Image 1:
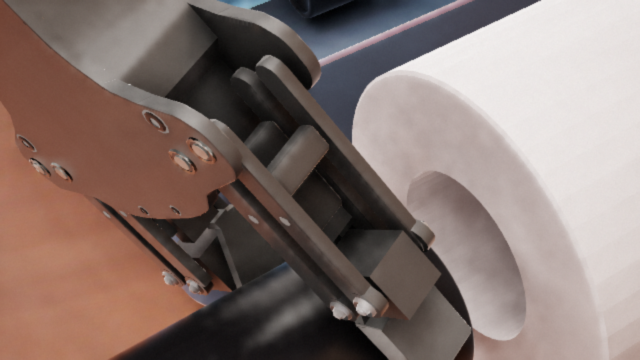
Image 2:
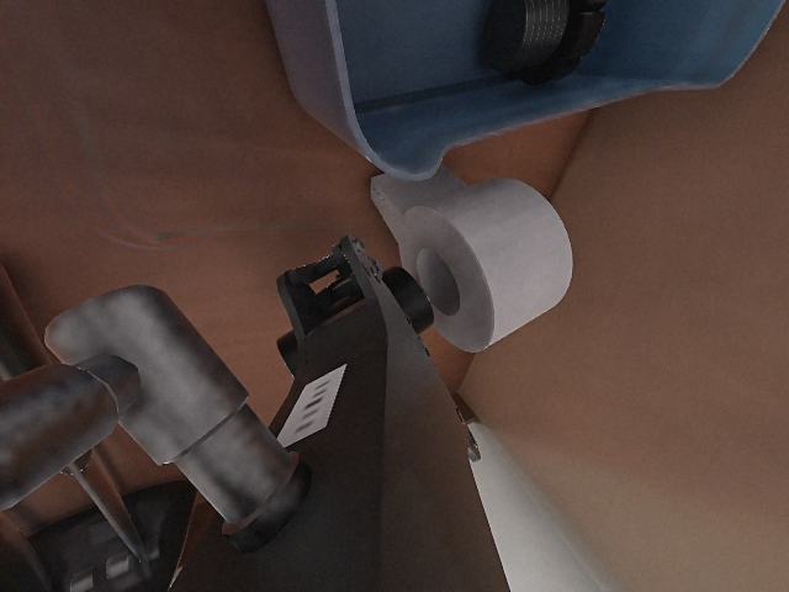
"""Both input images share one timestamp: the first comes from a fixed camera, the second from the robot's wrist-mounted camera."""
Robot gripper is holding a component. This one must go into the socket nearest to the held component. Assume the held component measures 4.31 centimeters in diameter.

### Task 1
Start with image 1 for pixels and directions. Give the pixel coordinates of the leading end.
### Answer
(408, 301)
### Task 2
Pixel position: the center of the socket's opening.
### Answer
(463, 256)
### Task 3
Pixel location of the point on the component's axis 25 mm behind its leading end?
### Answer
(322, 351)
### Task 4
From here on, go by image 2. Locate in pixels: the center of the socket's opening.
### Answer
(436, 283)
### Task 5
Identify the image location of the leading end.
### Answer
(410, 296)
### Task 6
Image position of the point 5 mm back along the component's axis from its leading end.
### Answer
(404, 300)
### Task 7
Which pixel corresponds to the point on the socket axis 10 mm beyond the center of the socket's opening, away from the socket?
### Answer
(422, 289)
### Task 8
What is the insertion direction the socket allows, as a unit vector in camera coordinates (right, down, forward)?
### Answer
[0.87, -0.41, 0.29]
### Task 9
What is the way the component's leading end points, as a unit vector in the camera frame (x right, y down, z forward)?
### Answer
[0.80, -0.52, 0.30]
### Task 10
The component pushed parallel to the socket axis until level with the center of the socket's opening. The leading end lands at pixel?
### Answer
(434, 284)
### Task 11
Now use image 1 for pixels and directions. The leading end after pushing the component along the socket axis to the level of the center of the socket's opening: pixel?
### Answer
(469, 267)
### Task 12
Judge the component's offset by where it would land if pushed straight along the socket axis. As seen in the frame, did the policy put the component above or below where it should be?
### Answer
Below
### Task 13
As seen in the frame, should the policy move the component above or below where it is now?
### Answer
Above
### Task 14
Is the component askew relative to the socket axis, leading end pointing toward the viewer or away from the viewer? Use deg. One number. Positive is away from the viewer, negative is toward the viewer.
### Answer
+7.4
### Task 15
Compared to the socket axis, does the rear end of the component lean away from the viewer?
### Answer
no
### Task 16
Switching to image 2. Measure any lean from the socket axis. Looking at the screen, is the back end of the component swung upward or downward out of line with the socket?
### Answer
downward
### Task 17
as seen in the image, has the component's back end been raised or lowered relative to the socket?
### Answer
it's been lowered.
